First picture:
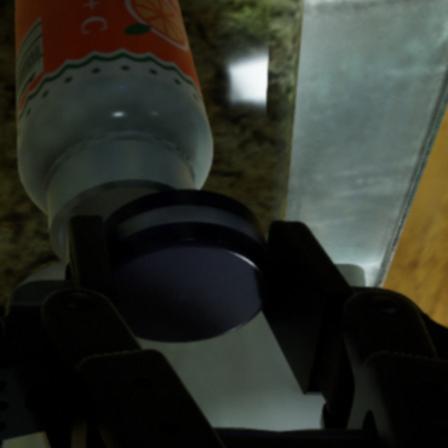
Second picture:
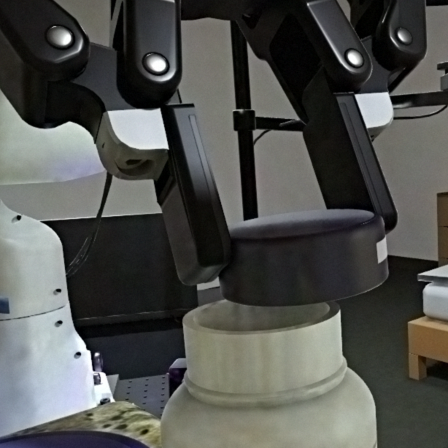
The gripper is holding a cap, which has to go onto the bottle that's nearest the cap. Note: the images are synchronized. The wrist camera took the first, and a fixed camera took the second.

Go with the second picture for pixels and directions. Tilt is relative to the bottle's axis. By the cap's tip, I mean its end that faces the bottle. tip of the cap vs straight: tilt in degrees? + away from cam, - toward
+2°
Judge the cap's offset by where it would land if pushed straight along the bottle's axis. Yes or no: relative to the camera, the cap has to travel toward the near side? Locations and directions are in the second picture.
Yes
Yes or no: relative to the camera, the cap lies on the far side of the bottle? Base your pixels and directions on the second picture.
Yes
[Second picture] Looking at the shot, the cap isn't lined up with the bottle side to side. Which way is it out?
Right
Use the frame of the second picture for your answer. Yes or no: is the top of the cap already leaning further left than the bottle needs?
yes
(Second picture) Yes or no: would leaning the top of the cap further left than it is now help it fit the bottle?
no
